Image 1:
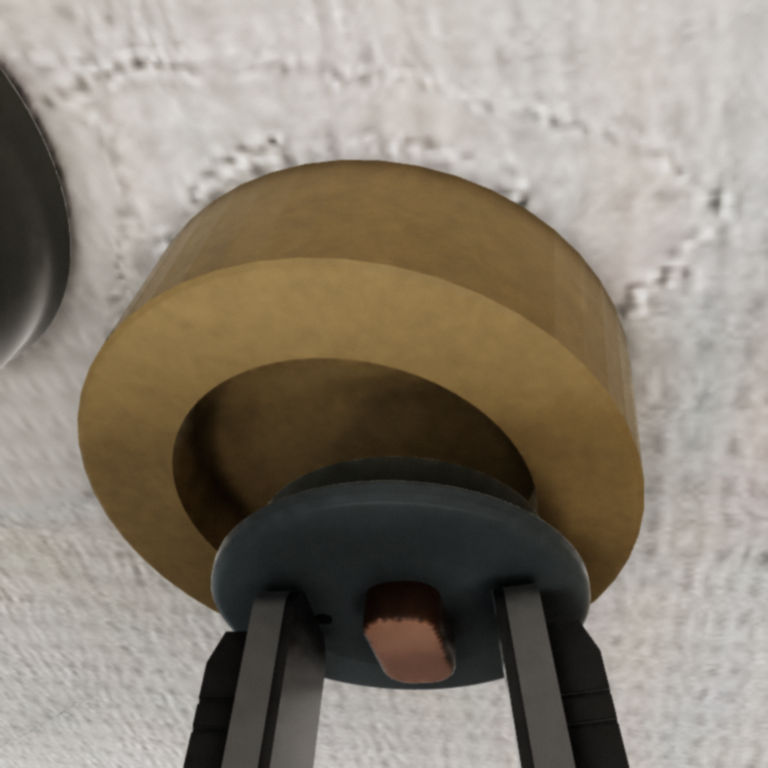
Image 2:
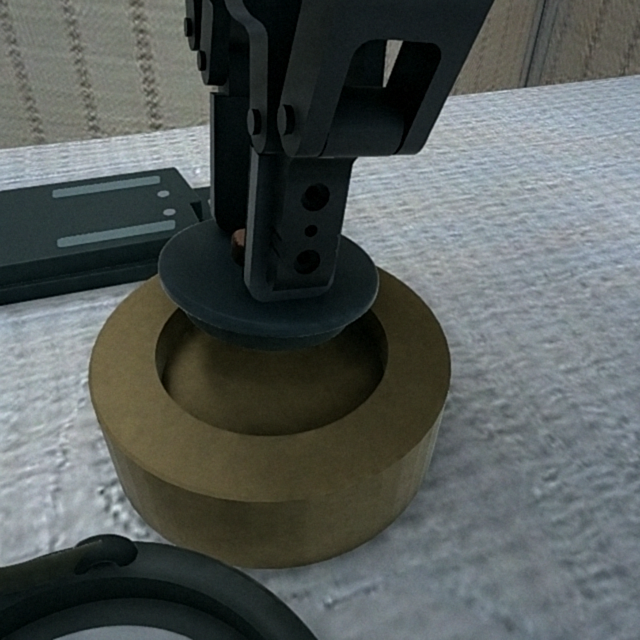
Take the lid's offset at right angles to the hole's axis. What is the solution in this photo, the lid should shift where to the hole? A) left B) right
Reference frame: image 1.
A
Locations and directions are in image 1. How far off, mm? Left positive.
-10 mm
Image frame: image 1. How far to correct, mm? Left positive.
10 mm
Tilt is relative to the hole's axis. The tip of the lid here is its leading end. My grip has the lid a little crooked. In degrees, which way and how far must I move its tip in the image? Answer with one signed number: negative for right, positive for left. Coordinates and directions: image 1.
-6.3°
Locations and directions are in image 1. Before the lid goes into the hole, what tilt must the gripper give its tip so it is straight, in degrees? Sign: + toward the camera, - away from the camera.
-5.9°
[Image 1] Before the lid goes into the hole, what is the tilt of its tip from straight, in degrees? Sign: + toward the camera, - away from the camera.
+5.9°
